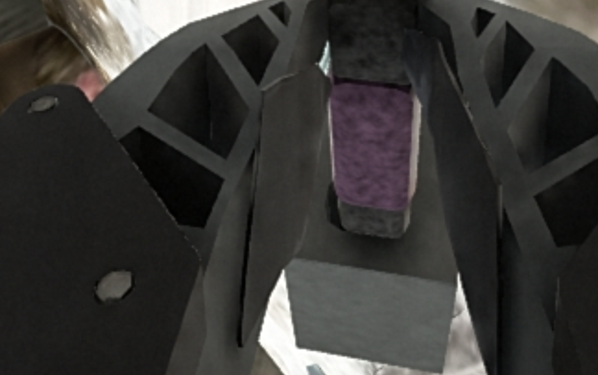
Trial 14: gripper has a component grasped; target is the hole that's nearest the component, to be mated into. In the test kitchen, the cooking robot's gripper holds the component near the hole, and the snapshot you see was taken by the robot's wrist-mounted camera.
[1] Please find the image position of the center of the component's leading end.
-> [374, 217]
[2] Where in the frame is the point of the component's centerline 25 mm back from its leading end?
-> [375, 162]
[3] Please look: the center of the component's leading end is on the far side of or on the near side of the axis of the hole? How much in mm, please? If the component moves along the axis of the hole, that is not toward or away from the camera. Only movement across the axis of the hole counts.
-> 4.4 mm to the near side
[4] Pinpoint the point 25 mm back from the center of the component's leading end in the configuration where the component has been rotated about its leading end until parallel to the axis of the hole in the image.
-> [375, 162]
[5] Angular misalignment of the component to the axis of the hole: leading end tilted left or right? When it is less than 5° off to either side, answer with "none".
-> none
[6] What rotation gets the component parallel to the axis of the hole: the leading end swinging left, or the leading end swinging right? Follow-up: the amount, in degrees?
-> 0°
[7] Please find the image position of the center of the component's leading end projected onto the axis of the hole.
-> [366, 199]
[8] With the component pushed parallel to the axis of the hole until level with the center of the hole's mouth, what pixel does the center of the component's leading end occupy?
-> [374, 219]
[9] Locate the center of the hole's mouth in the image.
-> [366, 201]
